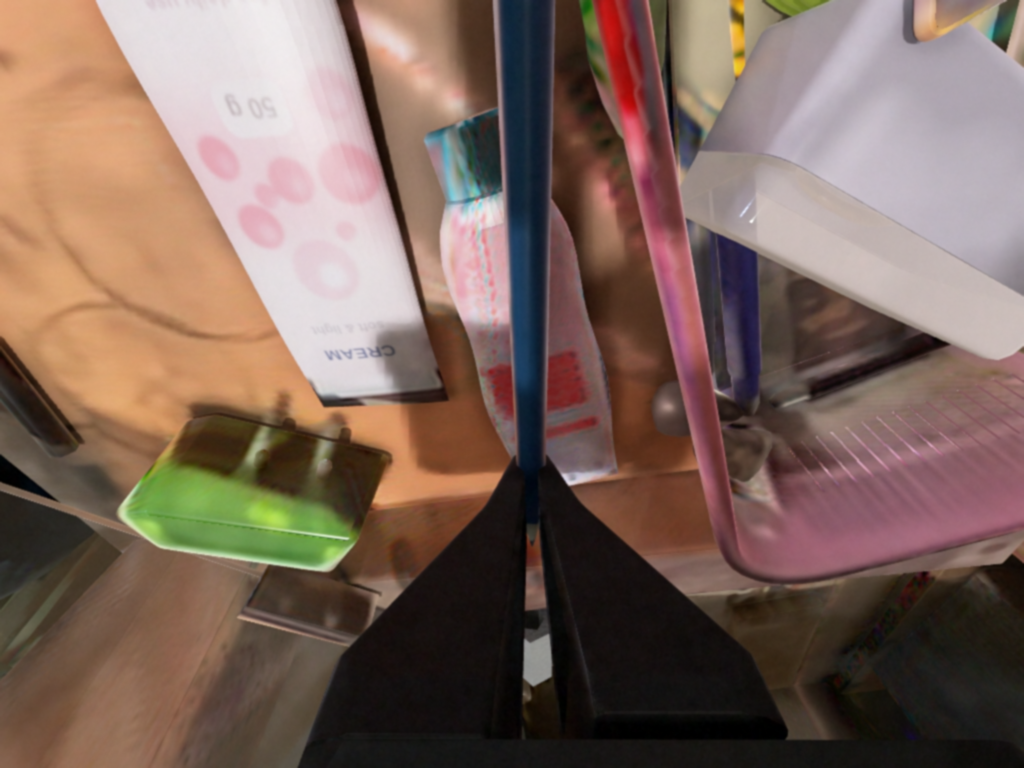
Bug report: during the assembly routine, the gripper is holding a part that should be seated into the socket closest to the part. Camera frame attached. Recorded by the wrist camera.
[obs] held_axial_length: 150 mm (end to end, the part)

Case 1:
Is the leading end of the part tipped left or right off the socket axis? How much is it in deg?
Left, 1°

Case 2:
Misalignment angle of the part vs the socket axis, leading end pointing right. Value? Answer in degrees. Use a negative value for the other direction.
-1

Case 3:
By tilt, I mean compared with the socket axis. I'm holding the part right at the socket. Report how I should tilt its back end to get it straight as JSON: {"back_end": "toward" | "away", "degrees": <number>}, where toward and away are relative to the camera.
{"back_end": "away", "degrees": 5}

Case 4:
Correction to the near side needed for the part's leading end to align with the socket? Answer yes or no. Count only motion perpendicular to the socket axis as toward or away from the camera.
No
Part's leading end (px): [532, 545]
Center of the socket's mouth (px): [532, 618]
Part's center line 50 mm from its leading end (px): [530, 445]
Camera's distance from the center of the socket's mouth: 19.0 cm
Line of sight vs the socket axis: 25°
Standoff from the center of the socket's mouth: 54.3 mm
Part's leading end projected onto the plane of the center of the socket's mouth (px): [536, 622]
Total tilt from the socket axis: 5°
